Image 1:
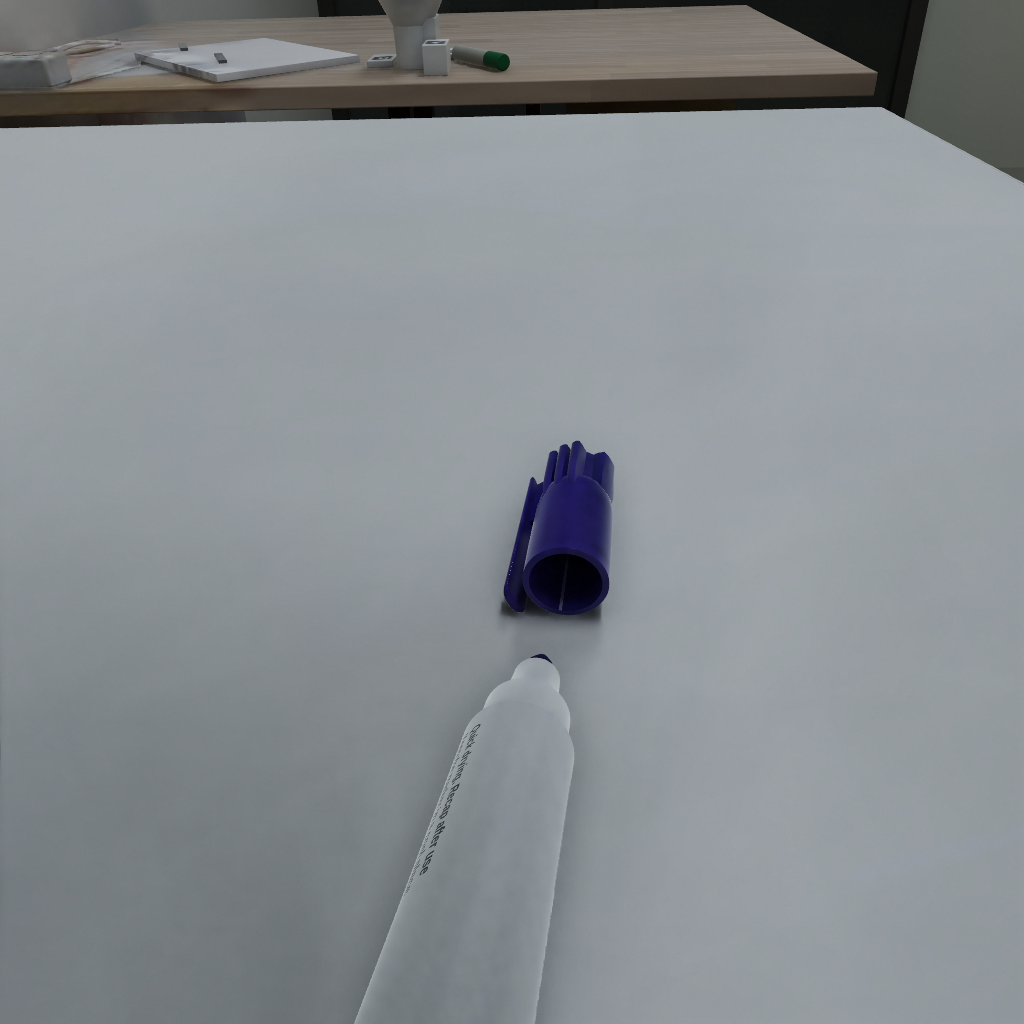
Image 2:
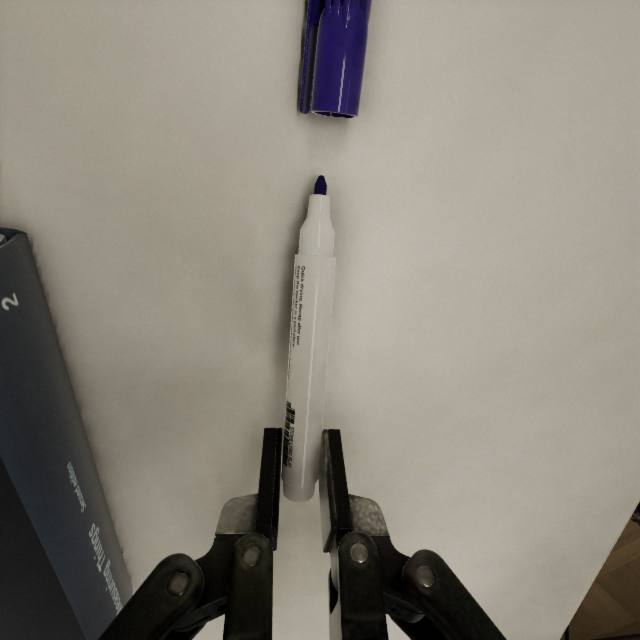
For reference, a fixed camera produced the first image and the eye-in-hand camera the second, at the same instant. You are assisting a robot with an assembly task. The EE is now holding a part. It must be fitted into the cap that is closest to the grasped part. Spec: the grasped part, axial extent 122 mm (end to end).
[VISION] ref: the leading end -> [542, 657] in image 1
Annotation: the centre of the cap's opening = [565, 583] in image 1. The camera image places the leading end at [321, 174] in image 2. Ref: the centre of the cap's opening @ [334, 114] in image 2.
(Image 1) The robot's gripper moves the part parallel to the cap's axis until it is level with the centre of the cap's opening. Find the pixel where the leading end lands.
[553, 584]
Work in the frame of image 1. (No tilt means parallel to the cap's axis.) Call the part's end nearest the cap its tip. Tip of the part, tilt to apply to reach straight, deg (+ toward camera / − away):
18.2°
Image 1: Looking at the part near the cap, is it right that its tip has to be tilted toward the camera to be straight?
Yes
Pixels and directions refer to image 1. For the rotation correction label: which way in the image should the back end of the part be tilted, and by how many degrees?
Right, 2.6°
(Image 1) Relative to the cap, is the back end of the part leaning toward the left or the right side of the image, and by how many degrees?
Toward the left side, 2.6 degrees
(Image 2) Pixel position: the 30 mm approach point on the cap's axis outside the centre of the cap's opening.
[324, 208]
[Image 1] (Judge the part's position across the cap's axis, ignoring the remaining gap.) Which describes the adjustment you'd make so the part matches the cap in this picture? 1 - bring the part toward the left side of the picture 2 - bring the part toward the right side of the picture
2
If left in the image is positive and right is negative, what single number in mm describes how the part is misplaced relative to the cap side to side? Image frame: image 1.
+2.2 mm
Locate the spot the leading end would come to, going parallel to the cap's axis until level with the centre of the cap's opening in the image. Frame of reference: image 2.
[327, 113]
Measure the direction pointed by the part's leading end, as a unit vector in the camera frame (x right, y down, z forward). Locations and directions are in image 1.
[0.15, -0.28, 0.95]
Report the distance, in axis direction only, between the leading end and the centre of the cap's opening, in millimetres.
18.7 mm
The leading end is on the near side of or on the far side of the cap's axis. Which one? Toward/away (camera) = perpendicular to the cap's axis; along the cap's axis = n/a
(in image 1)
far side
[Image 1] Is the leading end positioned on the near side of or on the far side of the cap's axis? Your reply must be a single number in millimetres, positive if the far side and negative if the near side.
+0.9
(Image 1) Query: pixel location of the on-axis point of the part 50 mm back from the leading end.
[489, 858]
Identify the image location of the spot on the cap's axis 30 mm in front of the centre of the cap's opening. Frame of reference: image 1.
[549, 708]
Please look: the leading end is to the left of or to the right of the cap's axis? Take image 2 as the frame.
left
